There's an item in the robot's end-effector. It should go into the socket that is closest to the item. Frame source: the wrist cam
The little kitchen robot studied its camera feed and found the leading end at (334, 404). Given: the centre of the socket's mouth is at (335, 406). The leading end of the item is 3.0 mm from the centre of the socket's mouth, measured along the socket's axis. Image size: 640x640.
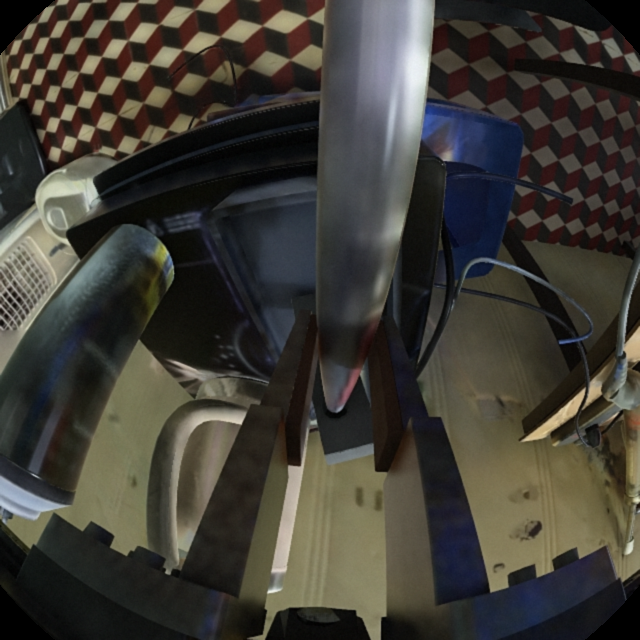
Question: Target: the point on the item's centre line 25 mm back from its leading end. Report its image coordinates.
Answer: (339, 374)
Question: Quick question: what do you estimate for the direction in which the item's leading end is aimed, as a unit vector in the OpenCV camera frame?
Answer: [-0.03, 0.69, 0.73]
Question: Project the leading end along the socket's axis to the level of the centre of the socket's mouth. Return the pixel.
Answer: (335, 407)
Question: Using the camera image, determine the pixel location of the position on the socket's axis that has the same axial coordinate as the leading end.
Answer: (335, 403)
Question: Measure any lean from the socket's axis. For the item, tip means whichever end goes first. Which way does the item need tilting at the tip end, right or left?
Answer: Right
